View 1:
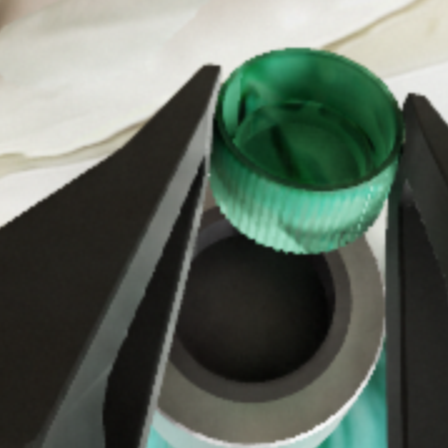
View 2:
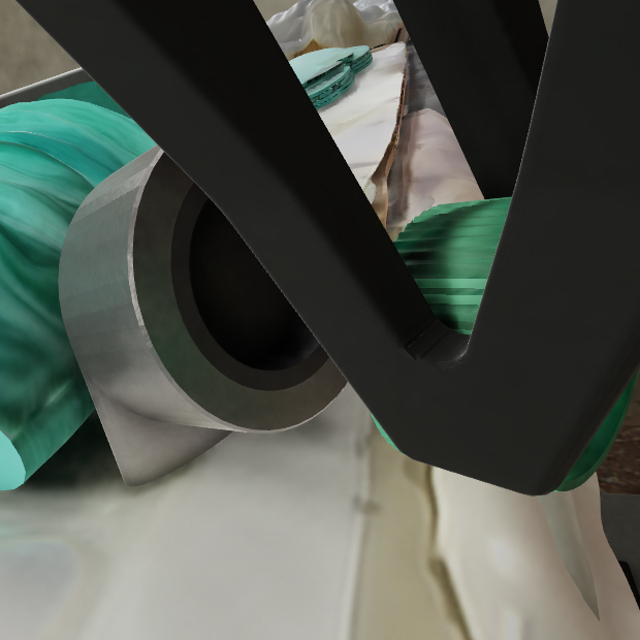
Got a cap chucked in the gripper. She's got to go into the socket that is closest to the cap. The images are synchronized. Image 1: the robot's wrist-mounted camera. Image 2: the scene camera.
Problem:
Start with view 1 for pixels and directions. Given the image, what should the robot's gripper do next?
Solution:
Tilt the cap's back end 9 degrees closer to the camera, pivoting on its leading end. Move the cap 4.6 mm left and 11.4 mm closer to the camera. Then guide it straight in.

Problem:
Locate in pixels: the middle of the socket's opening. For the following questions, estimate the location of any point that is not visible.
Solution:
(252, 292)

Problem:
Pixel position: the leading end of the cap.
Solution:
(297, 176)

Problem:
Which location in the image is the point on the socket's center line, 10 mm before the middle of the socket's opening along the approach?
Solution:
(255, 273)

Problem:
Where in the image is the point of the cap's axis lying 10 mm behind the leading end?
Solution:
(304, 140)

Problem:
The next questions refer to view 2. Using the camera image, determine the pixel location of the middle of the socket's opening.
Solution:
(270, 272)

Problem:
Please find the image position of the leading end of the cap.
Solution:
(432, 334)

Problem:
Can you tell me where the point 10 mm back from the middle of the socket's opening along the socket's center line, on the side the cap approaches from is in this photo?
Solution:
(315, 261)

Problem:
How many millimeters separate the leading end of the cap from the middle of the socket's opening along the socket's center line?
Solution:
28.3 mm

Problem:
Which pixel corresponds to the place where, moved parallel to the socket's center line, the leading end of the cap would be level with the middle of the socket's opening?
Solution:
(275, 345)

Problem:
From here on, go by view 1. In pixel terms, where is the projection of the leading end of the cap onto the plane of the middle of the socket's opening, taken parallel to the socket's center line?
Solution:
(284, 242)
